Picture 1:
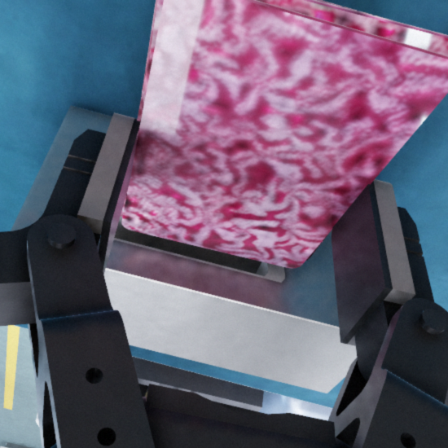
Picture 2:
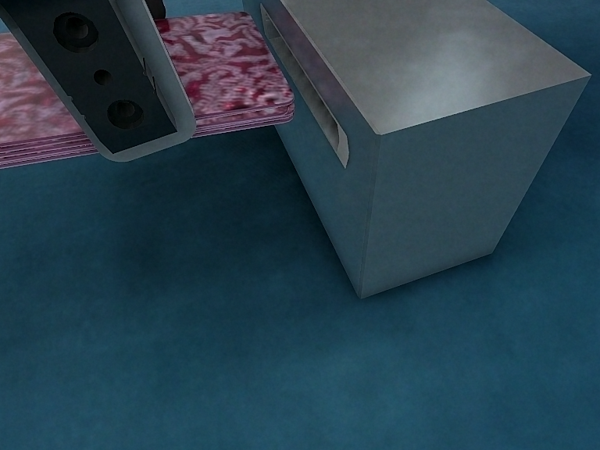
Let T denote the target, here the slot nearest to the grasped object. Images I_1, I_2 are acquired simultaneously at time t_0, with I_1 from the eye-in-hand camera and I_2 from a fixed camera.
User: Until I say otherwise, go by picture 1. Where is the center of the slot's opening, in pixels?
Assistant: (175, 241)
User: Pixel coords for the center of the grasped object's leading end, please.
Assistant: (212, 241)
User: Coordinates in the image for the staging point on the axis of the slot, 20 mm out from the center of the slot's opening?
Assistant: (186, 202)
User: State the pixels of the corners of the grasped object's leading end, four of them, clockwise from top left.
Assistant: (127, 213), (296, 253), (295, 269), (123, 229)
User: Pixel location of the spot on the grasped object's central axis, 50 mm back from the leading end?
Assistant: (259, 141)
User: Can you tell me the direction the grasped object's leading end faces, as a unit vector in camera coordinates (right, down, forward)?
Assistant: [-0.20, 0.49, 0.85]
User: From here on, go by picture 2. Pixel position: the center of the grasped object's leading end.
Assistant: (270, 58)
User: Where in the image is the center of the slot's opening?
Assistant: (297, 74)
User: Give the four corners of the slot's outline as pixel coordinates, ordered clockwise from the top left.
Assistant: (265, 11), (339, 127), (338, 155), (268, 37)
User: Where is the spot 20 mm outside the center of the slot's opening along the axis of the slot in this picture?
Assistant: (229, 91)
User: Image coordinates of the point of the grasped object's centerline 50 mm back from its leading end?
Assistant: (91, 80)
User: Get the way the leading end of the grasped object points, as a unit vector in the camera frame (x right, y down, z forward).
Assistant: [0.95, -0.21, 0.23]
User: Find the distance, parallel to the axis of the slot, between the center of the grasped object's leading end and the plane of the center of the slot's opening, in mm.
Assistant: 4.7 mm
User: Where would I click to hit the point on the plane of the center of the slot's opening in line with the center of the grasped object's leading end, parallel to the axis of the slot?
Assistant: (285, 54)
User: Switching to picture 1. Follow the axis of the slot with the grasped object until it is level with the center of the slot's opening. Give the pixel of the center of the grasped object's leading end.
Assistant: (208, 250)
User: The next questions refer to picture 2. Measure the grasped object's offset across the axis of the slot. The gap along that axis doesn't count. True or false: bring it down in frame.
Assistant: True
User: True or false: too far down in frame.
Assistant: False
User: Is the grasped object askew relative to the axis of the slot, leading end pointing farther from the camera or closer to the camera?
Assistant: farther
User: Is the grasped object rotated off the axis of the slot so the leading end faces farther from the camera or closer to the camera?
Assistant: farther
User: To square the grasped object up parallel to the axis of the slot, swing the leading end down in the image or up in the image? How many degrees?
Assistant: up, 6°
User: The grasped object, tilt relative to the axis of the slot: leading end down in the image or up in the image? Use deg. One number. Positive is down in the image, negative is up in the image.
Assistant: 6
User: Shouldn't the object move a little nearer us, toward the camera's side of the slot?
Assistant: Yes
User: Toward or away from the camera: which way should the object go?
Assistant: Toward the camera
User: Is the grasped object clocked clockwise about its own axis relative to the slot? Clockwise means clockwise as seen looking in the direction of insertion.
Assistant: no
